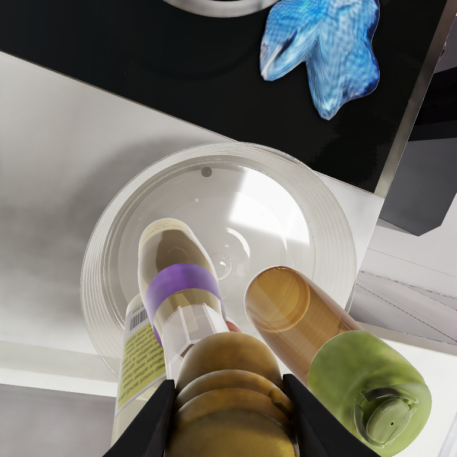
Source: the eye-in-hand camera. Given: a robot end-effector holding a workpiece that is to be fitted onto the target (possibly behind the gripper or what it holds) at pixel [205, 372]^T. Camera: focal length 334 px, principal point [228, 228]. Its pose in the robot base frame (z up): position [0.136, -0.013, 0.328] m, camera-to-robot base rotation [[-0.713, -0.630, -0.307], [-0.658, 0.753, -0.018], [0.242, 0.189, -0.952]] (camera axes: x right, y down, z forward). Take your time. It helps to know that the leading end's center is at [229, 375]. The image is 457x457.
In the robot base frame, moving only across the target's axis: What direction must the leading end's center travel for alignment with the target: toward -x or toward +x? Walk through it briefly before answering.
Move to the right ≈ -7.5 mm, along [-0.51, -0.86, 0.00]
Move further from the camera ≈ 0.5 mm, along [-0.86, 0.51, 0.00]
x: -7.5 × -0.51 + 0.5 × -0.86 = 3.4 mm
Answer: +x
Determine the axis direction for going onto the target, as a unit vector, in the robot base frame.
[0.00, 0.00, -1.00]
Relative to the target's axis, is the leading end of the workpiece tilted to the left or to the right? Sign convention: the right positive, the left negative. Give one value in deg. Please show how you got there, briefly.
Leading end at [229, 375]
30 mm back along its center line: [231, 453]
If it were straight, that would be at [258, 447]
The difference has a component of 27.3 px to the left
At about 4.05 px/mm, that's 27.3 / 4.05 = 6.7 mm
Its tail end leans asin(6.7 / 30) = 13° that way, so its leading end points to the right
Answer: 13
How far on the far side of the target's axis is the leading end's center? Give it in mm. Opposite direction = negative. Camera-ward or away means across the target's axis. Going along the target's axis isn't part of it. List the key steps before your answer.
Leading end at [229, 375], target at [205, 372]
Gap along the axis ≈ 7.4 mm
Pushed straight on, it lands at [224, 363]
Its miss has a component of 1.2 px nearer to the camera
Scale that way ≈ 2.43 px/mm
Offset = 1.2 / 2.43 = 0.5 mm
Answer: -0.5
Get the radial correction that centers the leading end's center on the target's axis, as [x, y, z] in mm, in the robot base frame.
[3.4, 6.7, 0.0]
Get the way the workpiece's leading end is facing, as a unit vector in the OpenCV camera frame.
[-0.02, -0.22, 0.98]
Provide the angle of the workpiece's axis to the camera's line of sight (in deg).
36
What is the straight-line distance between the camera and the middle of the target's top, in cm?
13.0 cm
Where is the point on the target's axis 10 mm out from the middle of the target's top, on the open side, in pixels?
[210, 390]
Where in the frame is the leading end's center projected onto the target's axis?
[209, 385]
